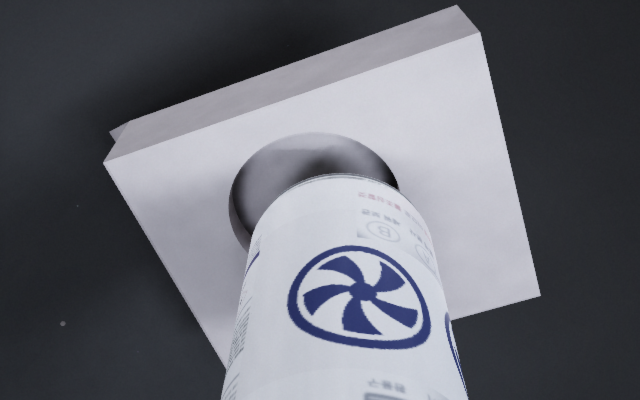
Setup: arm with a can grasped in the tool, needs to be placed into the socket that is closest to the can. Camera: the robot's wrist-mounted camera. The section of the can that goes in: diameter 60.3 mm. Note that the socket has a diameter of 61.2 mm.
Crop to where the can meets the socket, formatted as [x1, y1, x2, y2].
[120, 30, 490, 400]
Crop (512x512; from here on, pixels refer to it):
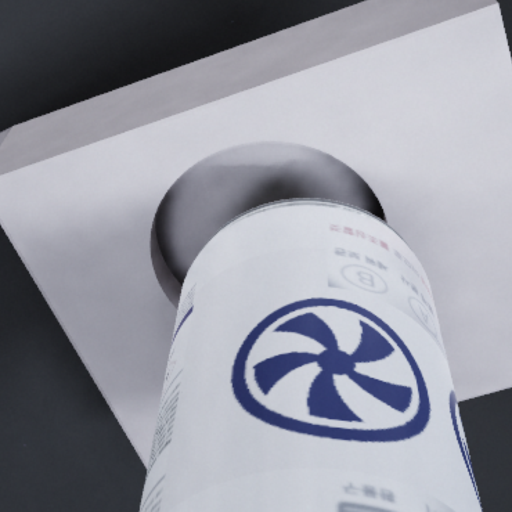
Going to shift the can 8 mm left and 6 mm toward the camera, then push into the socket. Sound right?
Yes. It's already straight, so go ahead.
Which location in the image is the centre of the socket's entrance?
(270, 251)
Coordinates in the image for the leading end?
(305, 300)
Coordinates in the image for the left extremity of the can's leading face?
(187, 303)
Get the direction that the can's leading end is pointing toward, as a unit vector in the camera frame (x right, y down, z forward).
[0.02, -0.52, 0.85]
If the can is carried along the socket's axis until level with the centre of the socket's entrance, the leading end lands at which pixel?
(303, 269)
